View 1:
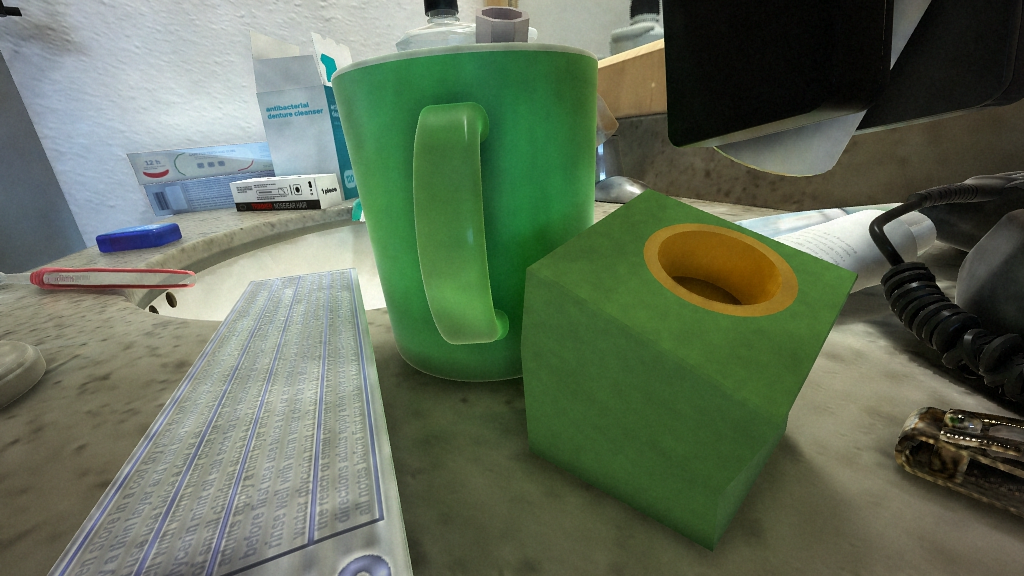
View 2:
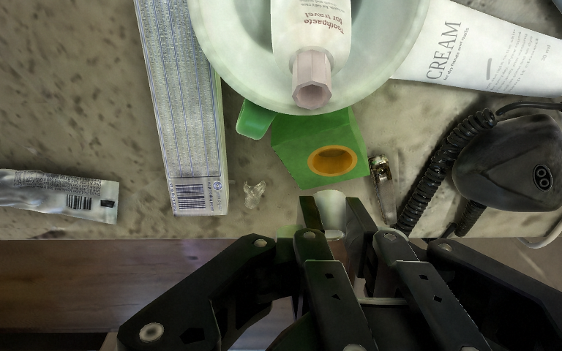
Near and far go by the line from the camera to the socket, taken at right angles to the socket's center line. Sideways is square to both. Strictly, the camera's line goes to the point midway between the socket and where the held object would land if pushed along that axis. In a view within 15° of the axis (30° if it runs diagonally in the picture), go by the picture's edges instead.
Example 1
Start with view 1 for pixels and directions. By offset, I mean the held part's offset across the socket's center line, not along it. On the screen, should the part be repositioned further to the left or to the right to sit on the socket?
It should be repositioned further to the right.
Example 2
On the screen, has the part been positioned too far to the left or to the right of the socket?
It has been positioned too far to the left.
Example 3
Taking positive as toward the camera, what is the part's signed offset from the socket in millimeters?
+3.3 mm
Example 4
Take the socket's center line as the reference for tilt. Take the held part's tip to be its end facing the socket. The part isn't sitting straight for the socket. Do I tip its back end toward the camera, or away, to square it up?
Away
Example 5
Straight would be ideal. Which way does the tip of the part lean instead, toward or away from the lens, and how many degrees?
Away from the lens, 2°
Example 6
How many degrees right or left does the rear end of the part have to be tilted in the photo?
4° left.
